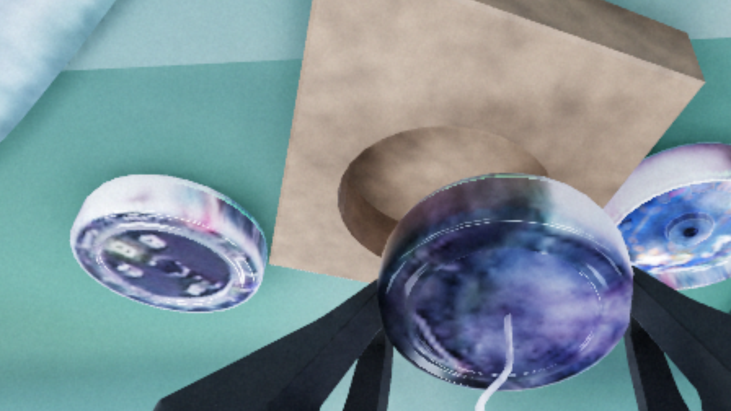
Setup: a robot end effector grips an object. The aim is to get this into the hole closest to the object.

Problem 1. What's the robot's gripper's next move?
Tilt the object's rear end 11.2° away from the camera, pivoting on its leading end. Move the object 16 mm left and 12 mm away from the camera. Then push it straight in.

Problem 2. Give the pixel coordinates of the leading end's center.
(503, 270)

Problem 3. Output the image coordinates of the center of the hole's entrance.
(447, 210)

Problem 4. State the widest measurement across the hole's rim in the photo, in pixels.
219 px

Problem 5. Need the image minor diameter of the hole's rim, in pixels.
147 px

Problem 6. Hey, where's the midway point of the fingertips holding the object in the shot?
(504, 291)

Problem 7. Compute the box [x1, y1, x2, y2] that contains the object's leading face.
[386, 171, 621, 345]

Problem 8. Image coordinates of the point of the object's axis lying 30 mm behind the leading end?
(507, 358)

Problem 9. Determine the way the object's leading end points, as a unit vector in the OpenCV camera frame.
[0.00, -0.69, 0.73]

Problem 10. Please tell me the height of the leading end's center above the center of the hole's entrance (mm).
32 mm

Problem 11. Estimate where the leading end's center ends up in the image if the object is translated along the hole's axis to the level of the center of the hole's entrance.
(499, 183)

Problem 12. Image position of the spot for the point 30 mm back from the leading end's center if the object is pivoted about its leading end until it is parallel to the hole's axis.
(508, 372)
